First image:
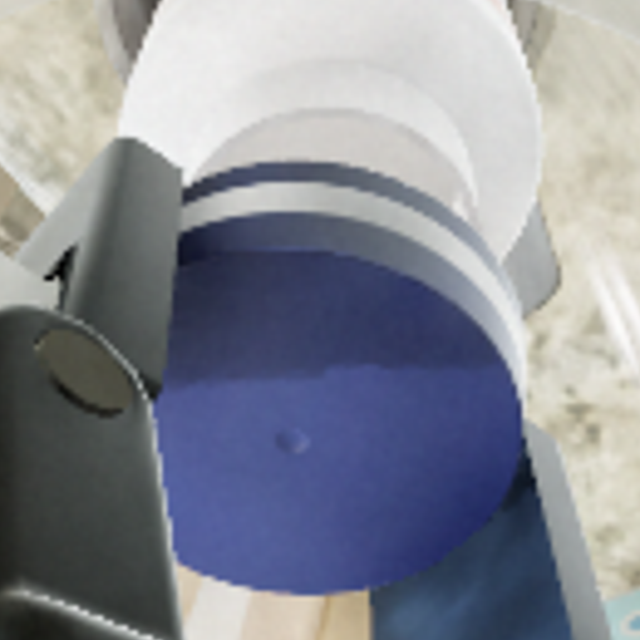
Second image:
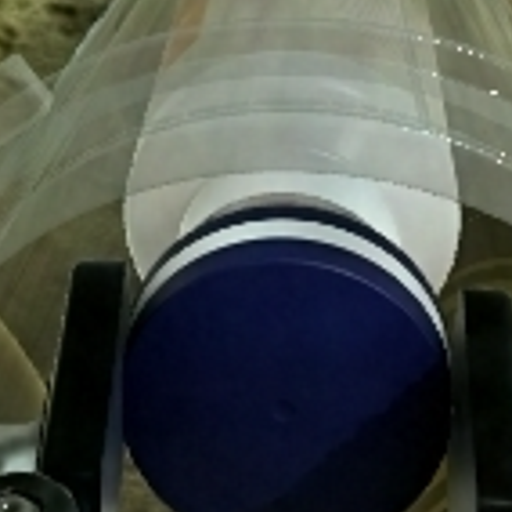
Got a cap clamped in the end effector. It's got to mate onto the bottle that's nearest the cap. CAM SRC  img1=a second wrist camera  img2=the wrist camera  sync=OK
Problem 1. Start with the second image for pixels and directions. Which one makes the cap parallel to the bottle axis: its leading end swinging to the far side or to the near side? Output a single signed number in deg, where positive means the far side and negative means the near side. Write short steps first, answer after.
If it were straight, the cap would be seen about 34° from end-on
It's seen about 30° from end-on
Its tail end leans 34 - 30 = 4° to the near side, so its leading end points to the far side
Answer: -4

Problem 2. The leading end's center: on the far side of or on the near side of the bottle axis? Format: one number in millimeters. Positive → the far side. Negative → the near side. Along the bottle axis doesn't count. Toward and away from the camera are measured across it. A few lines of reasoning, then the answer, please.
The second image: leading end at (286, 351), bottle at (285, 297)
The first image: leading end at (305, 348), bottle at (327, 248)
Let g be the gap along the axis, d the offset away from the second image's camera, and s the offset to the right in the second image
s ≈ 0.5 mm
In the second image it looks 6.6 mm out along the axis: 0.53 g + 0.85 d = 6.6
In the first image it looks 9.3 mm out along the axis: 0.5 g - 0.68 d - 0.53 s = 9.3
Solving: g = 16.1 mm, d = -2.3 mm
Answer: -2.3

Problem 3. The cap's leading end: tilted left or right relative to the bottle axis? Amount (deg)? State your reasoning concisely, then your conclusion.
Leading end at (286, 351)
10 mm back along its center line: (284, 395)
If it were straight, that would be at (283, 399)
The difference has a component of 0.7 px right
At about 8.49 px/mm, that's 0.7 / 8.49 = 0.1 mm
Its tail end leans asin(0.1 / 10) = 1° that way, so its leading end points left
Answer: 1° left
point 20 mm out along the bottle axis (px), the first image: (323, 359)
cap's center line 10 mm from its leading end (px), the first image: (295, 416)
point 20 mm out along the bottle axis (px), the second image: (280, 384)
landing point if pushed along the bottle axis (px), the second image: (290, 283)
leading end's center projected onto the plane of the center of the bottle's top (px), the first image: (310, 259)
